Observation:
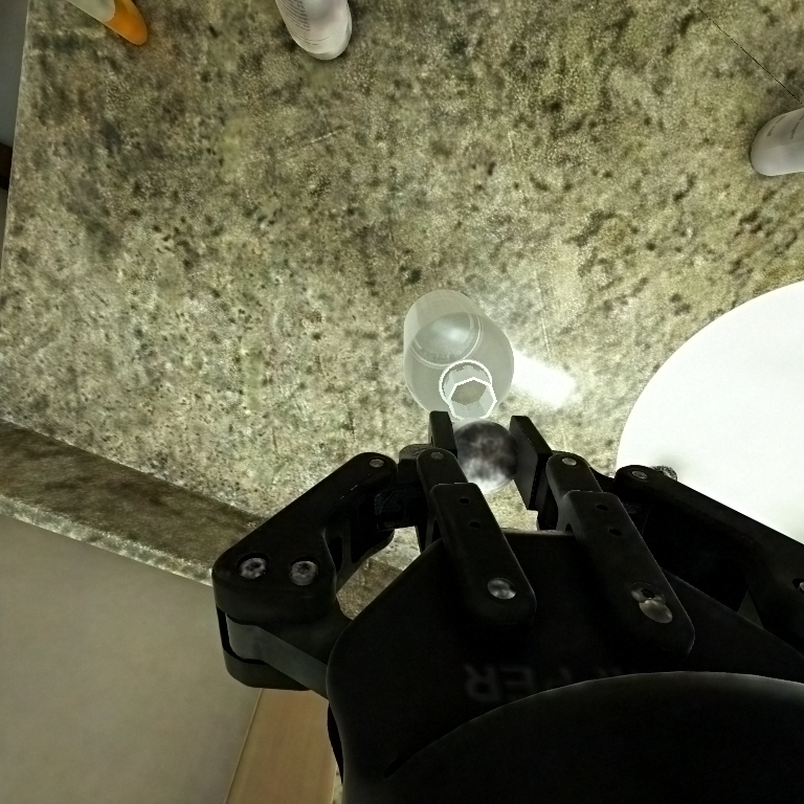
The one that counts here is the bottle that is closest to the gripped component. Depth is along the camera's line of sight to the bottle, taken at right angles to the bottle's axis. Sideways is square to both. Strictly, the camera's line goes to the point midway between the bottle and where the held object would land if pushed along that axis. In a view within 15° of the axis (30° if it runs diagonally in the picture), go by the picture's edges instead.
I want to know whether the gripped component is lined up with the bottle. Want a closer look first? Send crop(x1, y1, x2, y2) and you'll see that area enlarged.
crop(400, 330, 590, 520)
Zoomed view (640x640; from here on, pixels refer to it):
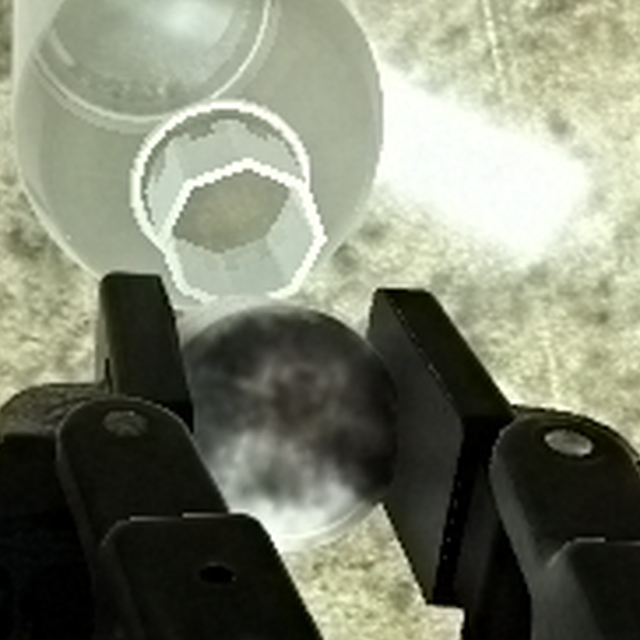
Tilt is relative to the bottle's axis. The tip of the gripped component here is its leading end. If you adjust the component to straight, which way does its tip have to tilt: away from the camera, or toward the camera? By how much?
Toward the camera, 19.2 degrees
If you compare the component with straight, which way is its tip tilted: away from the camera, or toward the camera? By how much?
Away from the camera, 19.2 degrees
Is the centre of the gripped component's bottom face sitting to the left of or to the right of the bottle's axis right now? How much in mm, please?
left, 6.7 mm
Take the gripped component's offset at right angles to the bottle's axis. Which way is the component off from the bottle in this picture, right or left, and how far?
Left, 6.7 mm
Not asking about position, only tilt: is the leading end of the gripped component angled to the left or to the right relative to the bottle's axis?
left
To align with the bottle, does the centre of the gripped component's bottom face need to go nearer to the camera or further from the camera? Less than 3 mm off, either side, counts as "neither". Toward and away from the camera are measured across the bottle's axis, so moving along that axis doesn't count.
nearer
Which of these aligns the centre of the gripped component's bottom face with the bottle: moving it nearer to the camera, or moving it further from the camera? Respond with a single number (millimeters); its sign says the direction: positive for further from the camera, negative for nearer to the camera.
-12.8
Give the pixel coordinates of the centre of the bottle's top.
(241, 238)
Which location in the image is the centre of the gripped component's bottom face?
(247, 406)
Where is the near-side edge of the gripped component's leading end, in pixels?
(205, 302)
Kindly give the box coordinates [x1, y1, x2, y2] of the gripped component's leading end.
[136, 294, 359, 517]
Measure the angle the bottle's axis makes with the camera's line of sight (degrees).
23.0 degrees
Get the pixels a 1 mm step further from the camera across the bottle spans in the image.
6.6
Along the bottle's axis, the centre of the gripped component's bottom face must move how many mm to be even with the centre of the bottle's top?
22.1 mm
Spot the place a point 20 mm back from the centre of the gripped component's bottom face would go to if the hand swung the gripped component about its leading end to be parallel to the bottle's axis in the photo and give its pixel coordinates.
(274, 489)
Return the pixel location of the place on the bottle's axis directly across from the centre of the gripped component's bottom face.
(268, 303)
